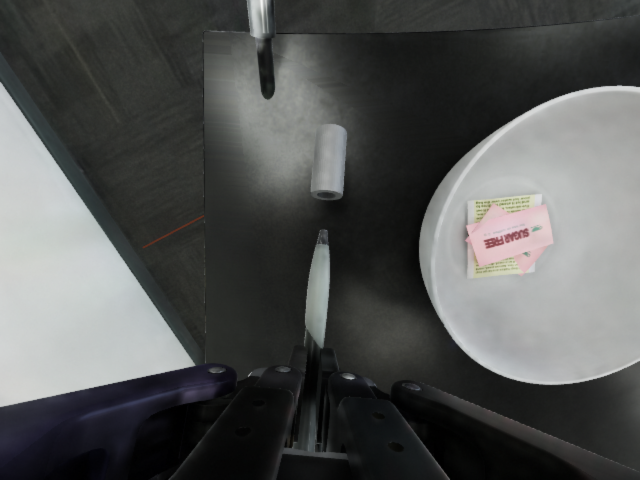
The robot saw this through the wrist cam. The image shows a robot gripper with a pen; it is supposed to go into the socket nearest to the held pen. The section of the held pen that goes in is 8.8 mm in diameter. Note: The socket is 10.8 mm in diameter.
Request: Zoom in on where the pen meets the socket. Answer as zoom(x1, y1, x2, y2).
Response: zoom(250, 140, 390, 280)
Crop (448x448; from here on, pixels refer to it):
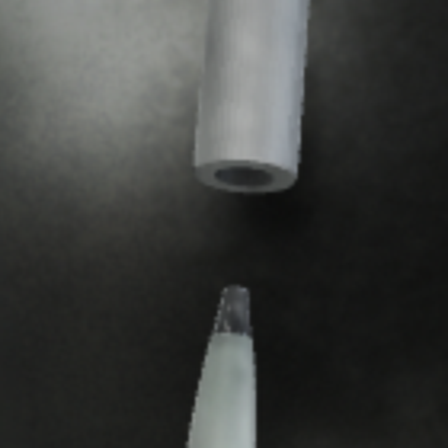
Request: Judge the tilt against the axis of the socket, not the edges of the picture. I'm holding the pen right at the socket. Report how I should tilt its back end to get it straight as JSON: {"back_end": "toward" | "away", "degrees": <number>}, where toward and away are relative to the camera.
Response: {"back_end": "away", "degrees": 6}
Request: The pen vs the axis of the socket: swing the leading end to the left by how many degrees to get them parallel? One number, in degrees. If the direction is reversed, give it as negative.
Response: 1
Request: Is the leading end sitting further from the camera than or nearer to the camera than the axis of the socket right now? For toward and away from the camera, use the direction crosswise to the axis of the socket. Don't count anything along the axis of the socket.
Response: nearer
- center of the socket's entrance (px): [244, 177]
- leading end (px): [236, 289]
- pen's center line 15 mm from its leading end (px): [228, 378]
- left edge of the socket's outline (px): [214, 175]
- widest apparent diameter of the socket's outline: 61 px
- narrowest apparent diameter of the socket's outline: 19 px
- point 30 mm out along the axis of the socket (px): [232, 345]
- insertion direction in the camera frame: [0.08, -0.99, 0.13]
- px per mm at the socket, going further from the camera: 1.8
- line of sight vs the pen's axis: 74°
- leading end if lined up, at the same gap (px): [235, 294]
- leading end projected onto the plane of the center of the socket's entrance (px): [245, 166]
